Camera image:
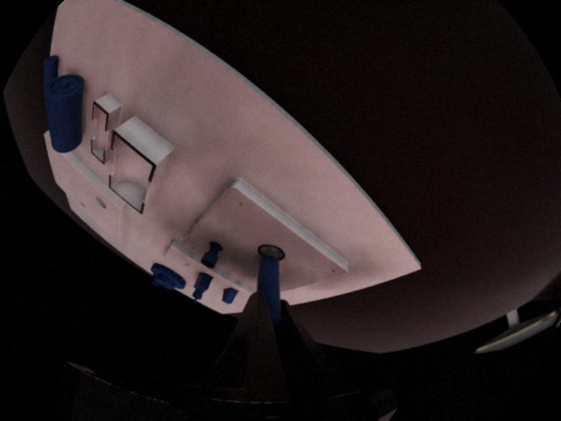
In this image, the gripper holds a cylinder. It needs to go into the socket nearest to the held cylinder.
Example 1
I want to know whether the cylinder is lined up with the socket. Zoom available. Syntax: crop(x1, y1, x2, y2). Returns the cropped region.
crop(220, 230, 320, 330)
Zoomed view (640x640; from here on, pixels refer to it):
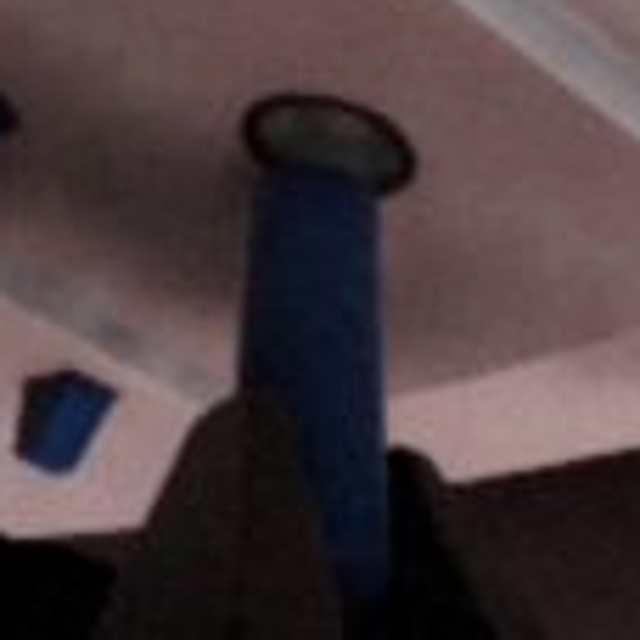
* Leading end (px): (312, 203)
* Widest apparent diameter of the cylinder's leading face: 134 px
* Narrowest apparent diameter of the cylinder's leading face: 81 px
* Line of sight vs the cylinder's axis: 52.1°
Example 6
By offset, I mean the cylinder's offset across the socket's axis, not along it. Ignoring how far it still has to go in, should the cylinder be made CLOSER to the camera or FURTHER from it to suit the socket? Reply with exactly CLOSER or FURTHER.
CLOSER
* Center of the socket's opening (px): (327, 148)
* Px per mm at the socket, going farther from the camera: 4.4
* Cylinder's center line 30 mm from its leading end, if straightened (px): (245, 429)
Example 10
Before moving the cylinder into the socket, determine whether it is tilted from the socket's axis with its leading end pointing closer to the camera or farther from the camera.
Farther
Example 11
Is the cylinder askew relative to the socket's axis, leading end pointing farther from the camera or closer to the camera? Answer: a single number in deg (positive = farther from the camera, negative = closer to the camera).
9.5
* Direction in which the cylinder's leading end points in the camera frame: [-0.03, -0.62, 0.79]
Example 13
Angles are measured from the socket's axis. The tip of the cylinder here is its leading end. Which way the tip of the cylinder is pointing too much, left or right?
It points too much to the left.
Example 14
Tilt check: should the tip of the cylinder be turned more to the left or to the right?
right
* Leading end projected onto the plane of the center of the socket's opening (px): (323, 166)
